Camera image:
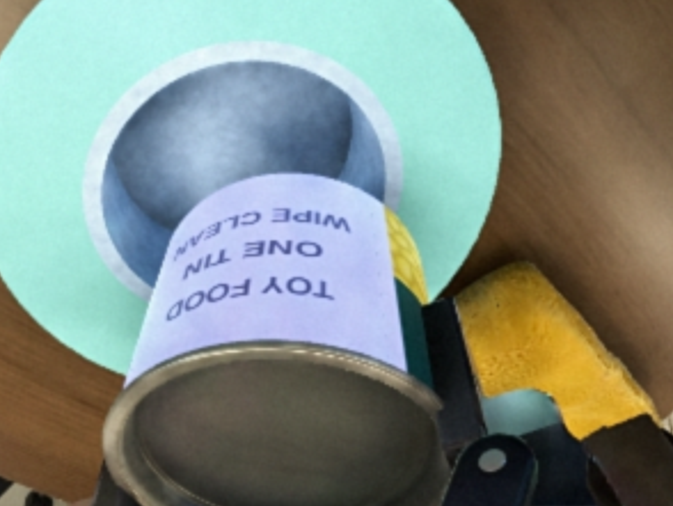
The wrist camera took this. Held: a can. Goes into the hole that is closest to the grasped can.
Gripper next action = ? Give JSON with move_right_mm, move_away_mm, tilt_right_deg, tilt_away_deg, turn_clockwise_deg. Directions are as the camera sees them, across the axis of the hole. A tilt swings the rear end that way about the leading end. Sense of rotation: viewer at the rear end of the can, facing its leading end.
{"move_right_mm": -5.2, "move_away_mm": -22.8, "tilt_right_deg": 12, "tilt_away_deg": 3, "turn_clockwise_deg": 0}
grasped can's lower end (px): [292, 287]
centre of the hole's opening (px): [246, 199]
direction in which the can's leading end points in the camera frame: [-0.02, -0.58, 0.81]
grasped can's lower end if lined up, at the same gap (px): [250, 217]
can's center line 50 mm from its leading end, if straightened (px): [341, 448]
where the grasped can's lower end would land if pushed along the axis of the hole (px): [287, 268]
